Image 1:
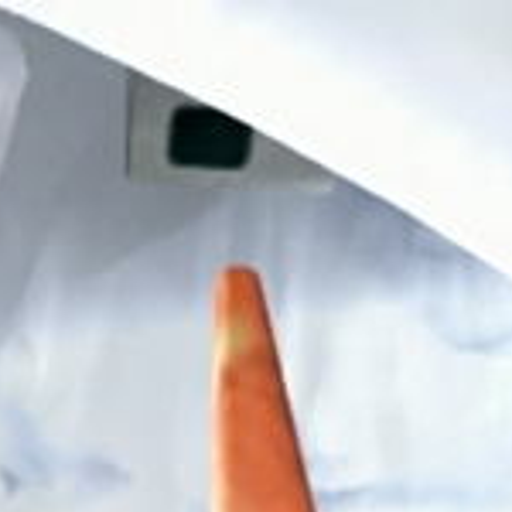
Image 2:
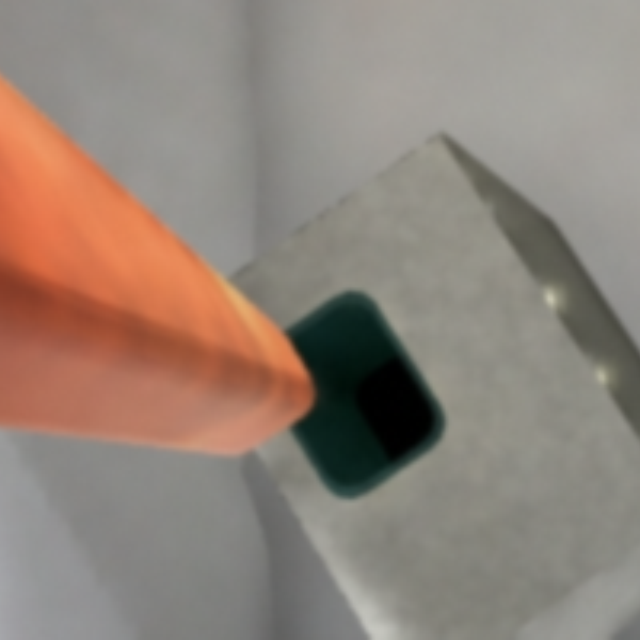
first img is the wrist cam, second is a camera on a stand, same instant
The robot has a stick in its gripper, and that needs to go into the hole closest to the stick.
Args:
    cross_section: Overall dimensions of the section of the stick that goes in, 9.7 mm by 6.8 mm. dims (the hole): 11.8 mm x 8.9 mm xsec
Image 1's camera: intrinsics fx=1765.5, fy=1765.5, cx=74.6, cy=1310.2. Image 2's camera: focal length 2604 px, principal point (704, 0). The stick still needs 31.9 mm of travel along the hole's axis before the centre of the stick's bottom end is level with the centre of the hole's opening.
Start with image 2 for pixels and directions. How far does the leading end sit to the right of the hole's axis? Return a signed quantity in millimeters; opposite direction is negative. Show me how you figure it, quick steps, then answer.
Leading end at (255, 392), hole at (350, 394)
Gap along the axis ≈ 31.9 mm
Pushed straight in, it lands at (383, 428)
Its miss has a component of 33.8 px to the right
Scale that way ≈ 13.57 px/mm
Offset = 33.8 / 13.57 = 2.5 mm
=> +2.5
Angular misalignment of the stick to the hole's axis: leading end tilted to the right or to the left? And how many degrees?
left, 6°
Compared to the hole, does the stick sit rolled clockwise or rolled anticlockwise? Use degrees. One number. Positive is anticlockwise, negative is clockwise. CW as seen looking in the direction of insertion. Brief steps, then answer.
Across its leading end, its midline runs from (206, 423) to (304, 362)
Matched to the hole, that would run from (207, 424) to (303, 361)
So it's rolled about 2° clockwise
=> -2
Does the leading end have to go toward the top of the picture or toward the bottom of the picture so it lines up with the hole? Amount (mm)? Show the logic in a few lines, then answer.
Leading end at (255, 392), hole at (350, 394)
Gap along the axis ≈ 31.9 mm
Pushed straight in, it lands at (383, 428)
Its miss has a component of 34.5 px toward the bottom of the picture
Scale that way ≈ 14.03 px/mm
Offset = 34.5 / 14.03 = 2.5 mm
=> up, 2.5 mm
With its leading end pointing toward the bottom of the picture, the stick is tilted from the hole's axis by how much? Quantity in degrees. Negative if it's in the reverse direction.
+1
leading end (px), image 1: (236, 284)
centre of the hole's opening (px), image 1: (210, 138)
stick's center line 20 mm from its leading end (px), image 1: (246, 371)
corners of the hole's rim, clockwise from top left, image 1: (175, 106), (252, 111), (244, 168), (169, 163)
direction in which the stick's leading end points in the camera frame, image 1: [-0.03, -0.89, 0.45]
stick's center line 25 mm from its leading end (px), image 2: (166, 341)
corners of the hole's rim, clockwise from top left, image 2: (257, 361), (359, 291), (445, 426), (341, 498)
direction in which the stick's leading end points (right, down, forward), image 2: [0.01, 0.25, 0.97]
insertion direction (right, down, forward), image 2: [0.12, 0.23, 0.97]
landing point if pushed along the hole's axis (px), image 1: (232, 135)
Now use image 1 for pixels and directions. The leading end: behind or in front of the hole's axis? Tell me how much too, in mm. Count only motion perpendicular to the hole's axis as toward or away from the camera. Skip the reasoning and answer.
in front, 0.2 mm
